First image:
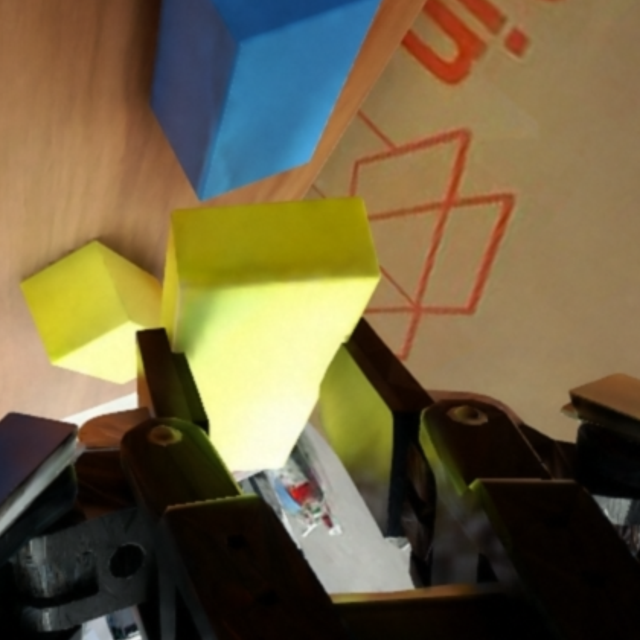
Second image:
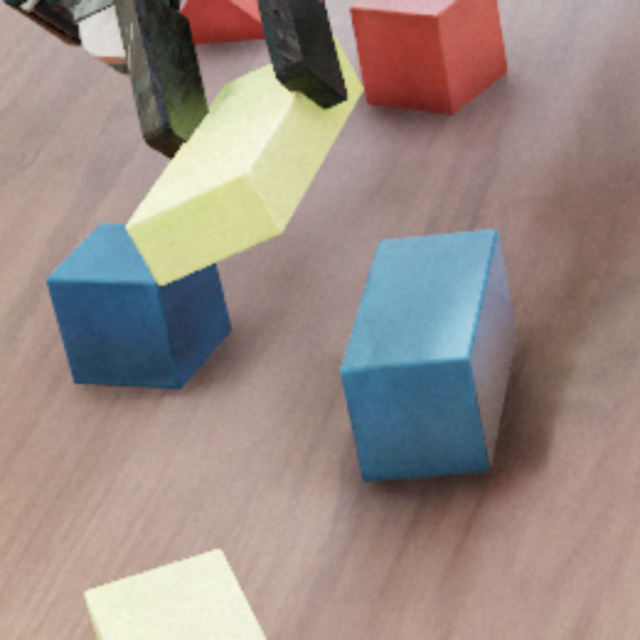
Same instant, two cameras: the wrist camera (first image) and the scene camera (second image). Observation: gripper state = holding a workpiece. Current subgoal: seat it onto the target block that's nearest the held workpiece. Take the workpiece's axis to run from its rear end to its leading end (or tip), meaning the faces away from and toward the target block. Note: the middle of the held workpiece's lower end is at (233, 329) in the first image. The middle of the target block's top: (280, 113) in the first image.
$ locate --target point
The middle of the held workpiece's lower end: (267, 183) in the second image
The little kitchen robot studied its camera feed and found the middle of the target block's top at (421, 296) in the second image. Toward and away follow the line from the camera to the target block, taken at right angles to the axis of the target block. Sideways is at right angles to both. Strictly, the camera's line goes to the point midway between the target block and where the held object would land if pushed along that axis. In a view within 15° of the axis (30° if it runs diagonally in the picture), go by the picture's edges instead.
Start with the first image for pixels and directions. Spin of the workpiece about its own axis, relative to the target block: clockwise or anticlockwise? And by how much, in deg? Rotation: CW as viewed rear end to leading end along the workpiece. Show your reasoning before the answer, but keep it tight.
Across its leading end, its midline runs from (157, 334) to (309, 323)
Matched to the target block, that would run from (157, 334) to (309, 323)
So it's rolled about 0°
Answer: 0 degrees
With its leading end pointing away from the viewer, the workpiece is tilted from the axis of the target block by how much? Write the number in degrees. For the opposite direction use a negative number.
+13
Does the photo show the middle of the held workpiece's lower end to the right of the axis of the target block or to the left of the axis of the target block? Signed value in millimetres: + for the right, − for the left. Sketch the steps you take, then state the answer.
Leading end at (233, 329), target block at (280, 113)
Gap along the axis ≈ 35.6 mm
Pushed straight on, it lands at (158, 178)
Its miss has a component of 138.1 px to the left
Scale that way ≈ 4.99 px/mm
Offset = 138.1 / 4.99 = 27.7 mm
Answer: -27.7
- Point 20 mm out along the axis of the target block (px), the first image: (327, 194)
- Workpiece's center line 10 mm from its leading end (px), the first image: (240, 376)
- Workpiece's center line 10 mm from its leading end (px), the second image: (245, 143)
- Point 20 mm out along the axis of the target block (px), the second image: (405, 215)
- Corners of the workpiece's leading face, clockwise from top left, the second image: (254, 140), (365, 89), (283, 233), (158, 288)
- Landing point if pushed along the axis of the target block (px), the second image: (300, 328)
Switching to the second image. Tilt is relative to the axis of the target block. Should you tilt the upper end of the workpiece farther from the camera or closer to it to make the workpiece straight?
closer
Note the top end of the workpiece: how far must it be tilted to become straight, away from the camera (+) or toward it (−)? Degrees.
-11°
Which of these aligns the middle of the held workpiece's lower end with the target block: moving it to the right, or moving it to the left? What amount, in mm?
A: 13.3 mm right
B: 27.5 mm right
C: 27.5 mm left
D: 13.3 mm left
B
